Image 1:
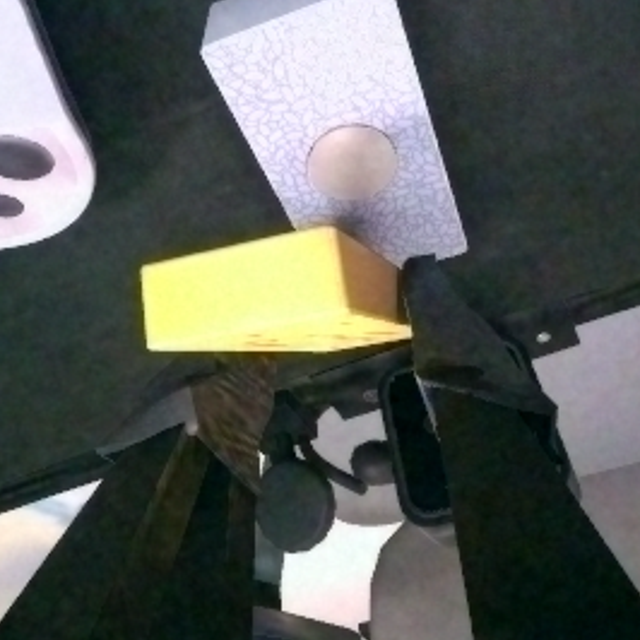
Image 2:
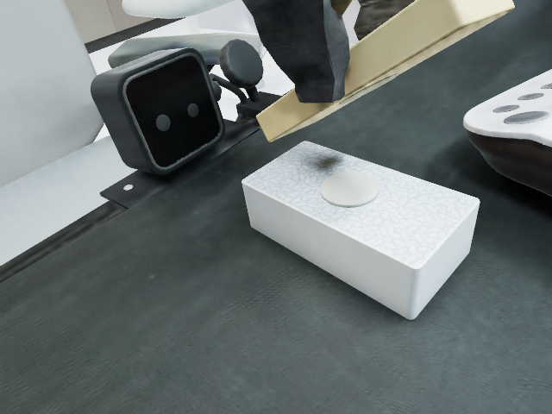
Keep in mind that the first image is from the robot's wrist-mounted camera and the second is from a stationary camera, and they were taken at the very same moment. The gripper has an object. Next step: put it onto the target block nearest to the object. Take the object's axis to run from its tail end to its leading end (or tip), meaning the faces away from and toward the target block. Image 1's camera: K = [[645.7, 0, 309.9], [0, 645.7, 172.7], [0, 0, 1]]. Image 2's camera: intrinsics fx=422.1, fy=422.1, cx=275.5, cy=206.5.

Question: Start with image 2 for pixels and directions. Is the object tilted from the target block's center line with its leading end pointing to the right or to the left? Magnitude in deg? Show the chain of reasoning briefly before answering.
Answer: Leading end at (369, 90)
10 mm back along its center line: (354, 58)
If it were straight, that would be at (369, 55)
The difference has a component of 15.1 px to the left
At about 3.67 px/mm, that's 15.1 / 3.67 = 4.1 mm
Its tail end leans asin(4.1 / 10) = 24° that way, so its leading end points to the right
=> Right, 24°
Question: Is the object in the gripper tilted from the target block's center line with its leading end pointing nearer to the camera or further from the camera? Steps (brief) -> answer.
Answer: If it were straight, the object would be seen about 67° from end-on
It's seen about 93° from end-on
Its tail end leans 93 - 67 = 26° further from the camera, so its leading end points nearer to the camera
=> Nearer
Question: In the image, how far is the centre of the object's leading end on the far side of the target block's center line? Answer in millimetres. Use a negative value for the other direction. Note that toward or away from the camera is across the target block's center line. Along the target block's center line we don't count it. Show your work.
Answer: Image 2: leading end at (369, 90), target block at (349, 187)
Image 1: leading end at (322, 275), target block at (352, 165)
Let g be the gap along the axis, d the offset away from image 2's camera, and s the offset to the right in image 2
s ≈ 6.0 mm
In image 2 it looks 27.6 mm out along the axis: 0.82 g + 0.58 d - 0.02 s = 27.6
In image 1 it looks -8.1 mm across the axis (right is positive): -0.69 d - 0.72 s = -8.1
Solving: g = 29.9 mm, d = 5.5 mm
=> 5.5
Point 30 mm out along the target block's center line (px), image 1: (370, 268)
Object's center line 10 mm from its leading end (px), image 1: (332, 335)
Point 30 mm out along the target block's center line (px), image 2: (347, 99)
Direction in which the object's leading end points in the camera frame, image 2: [0.44, 0.89, 0.09]
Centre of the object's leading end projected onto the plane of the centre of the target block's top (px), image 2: (368, 177)
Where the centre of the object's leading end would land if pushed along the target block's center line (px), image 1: (314, 171)
